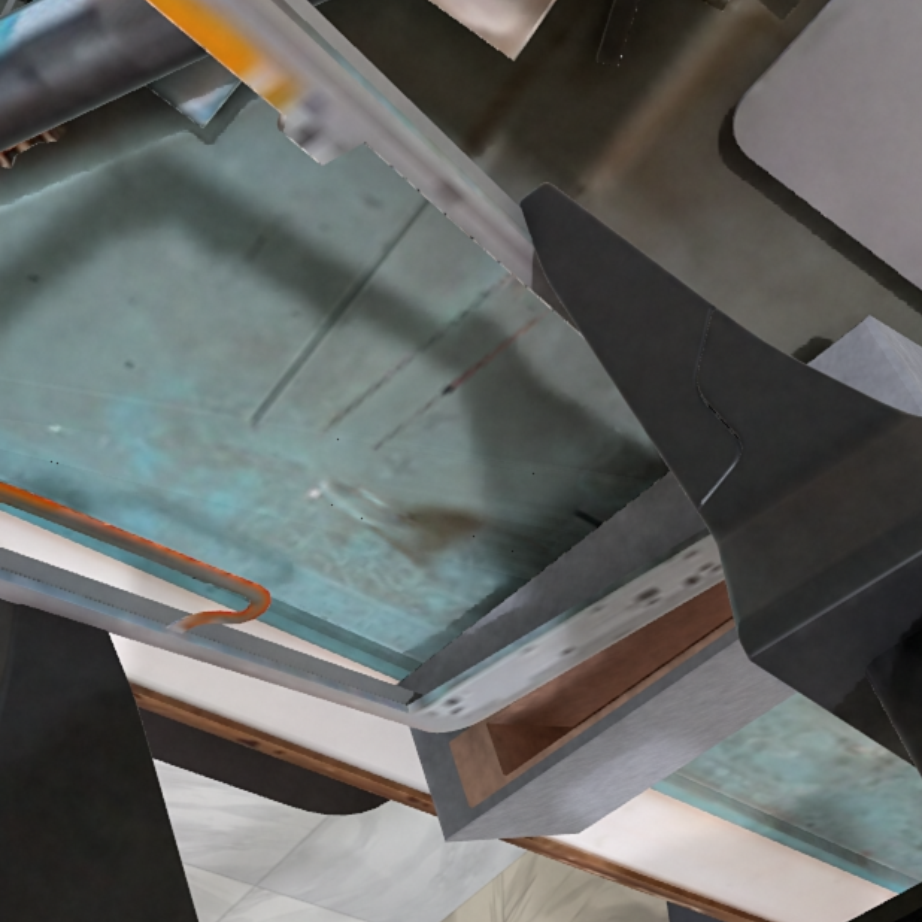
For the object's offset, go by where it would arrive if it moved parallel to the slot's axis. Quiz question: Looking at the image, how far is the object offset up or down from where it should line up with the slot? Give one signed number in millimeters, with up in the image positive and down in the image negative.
+2 mm
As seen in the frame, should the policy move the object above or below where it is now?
Below
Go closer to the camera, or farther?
Farther.
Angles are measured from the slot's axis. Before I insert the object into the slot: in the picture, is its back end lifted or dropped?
Lifted
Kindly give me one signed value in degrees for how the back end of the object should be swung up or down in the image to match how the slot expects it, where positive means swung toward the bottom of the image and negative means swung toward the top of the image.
+10.2°
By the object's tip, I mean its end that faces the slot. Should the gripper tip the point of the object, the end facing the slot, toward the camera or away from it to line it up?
Toward the camera
